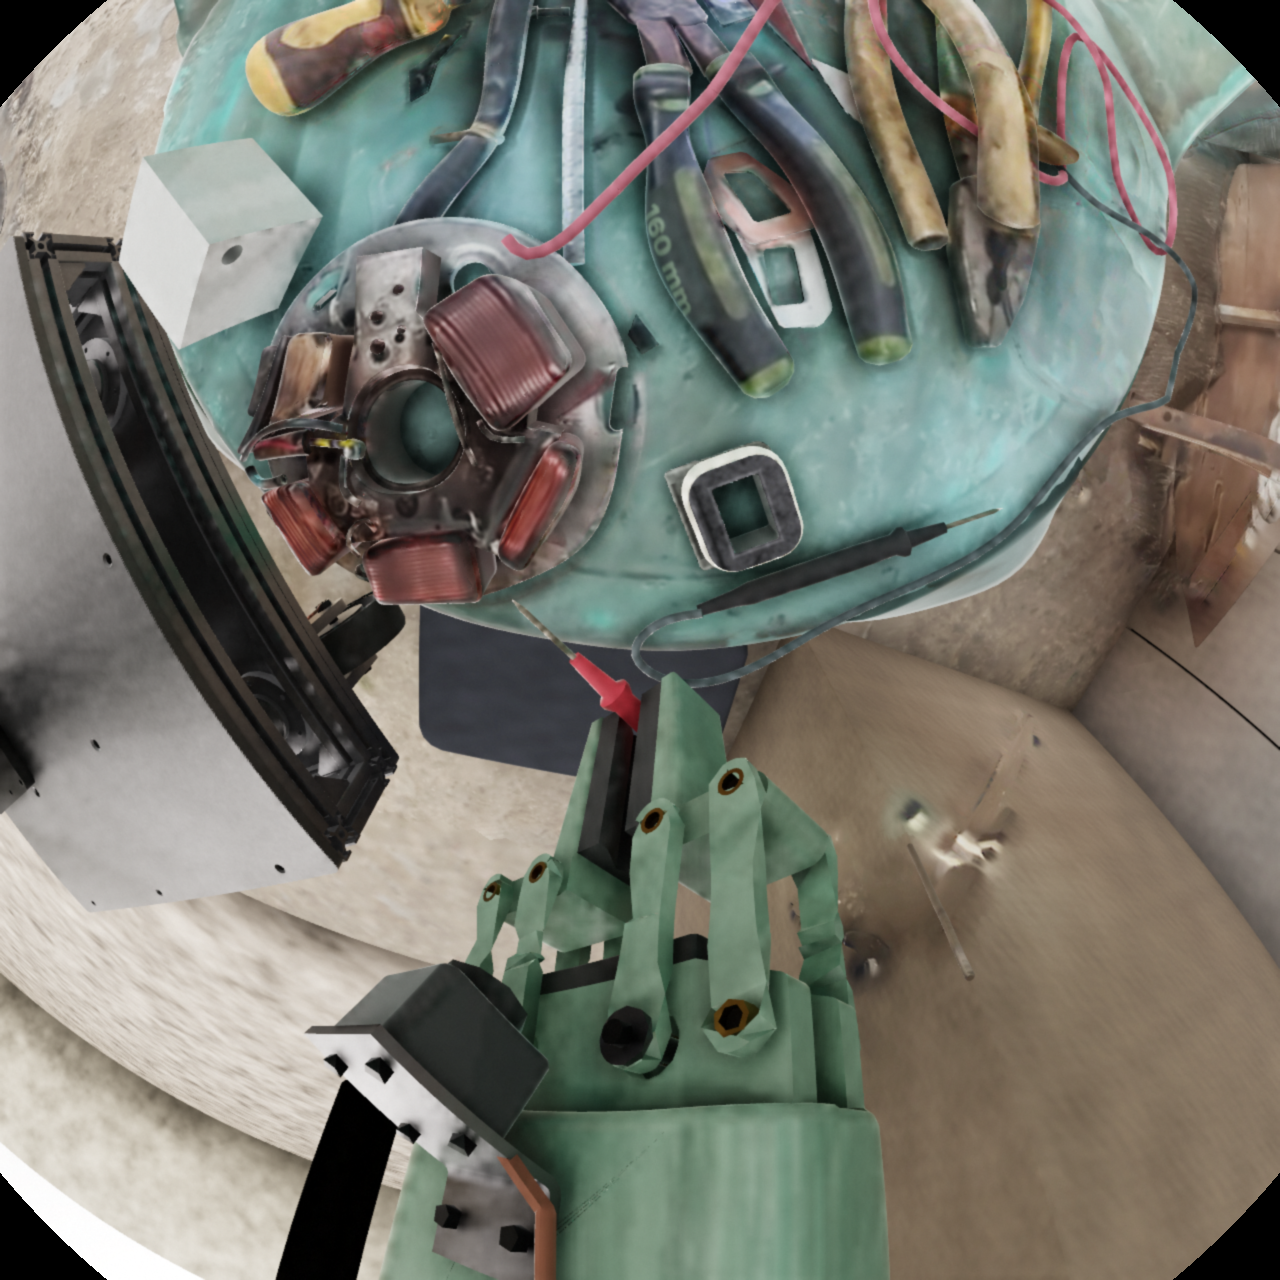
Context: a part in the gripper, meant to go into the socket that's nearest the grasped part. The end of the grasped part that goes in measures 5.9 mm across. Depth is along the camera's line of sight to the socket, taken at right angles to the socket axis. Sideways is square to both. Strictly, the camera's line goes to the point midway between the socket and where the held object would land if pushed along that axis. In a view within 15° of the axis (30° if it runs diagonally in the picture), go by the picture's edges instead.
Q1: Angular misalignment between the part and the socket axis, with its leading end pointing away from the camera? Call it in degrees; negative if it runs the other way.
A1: 0.0

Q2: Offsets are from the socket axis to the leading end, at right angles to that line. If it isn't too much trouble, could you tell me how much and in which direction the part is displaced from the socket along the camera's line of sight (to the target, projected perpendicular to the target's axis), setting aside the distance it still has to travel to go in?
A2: 6.8 mm away from the camera

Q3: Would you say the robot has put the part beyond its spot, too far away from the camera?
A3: Yes
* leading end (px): [510, 598]
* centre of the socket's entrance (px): [232, 254]
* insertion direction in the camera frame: [-0.61, -0.71, -0.34]
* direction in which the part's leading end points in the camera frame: [-0.67, -0.66, -0.35]
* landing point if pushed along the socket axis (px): [232, 271]
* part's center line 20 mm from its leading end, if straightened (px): [559, 652]
